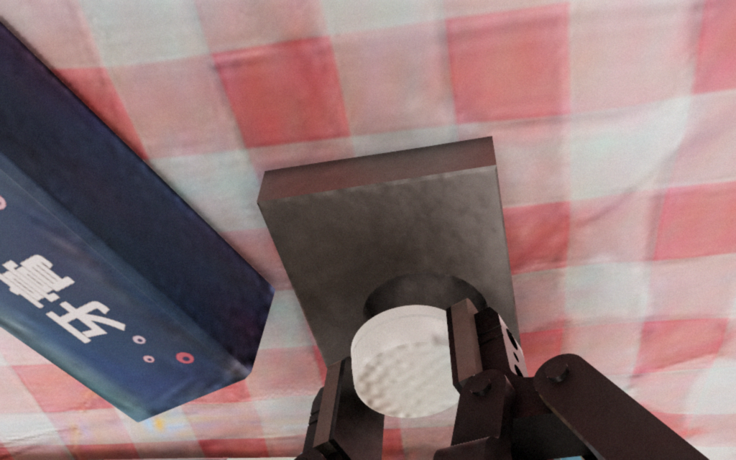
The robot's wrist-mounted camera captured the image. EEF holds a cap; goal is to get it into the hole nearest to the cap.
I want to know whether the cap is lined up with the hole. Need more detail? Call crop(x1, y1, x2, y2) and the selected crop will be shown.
crop(220, 180, 500, 460)
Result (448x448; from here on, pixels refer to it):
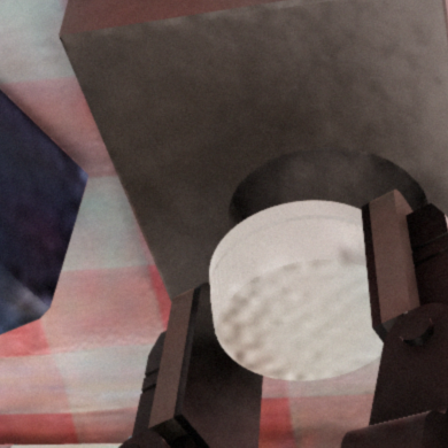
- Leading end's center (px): (303, 267)
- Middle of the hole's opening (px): (328, 219)
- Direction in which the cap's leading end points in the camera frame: [-0.07, -0.62, 0.78]
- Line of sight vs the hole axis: 48°
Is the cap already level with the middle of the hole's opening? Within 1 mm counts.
No
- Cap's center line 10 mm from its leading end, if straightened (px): (303, 310)
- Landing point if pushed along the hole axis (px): (303, 209)
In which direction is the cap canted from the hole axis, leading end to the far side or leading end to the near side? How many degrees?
Far side, 2°
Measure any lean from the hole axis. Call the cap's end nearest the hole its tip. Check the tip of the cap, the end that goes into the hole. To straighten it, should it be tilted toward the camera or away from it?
Toward the camera
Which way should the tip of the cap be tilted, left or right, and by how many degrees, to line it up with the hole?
Right, 7 degrees
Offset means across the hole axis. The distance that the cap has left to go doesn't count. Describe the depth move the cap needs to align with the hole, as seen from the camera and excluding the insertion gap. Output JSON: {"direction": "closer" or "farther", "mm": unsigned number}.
{"direction": "farther", "mm": 2.8}
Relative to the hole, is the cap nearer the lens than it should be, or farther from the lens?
Nearer
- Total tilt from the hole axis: 7°
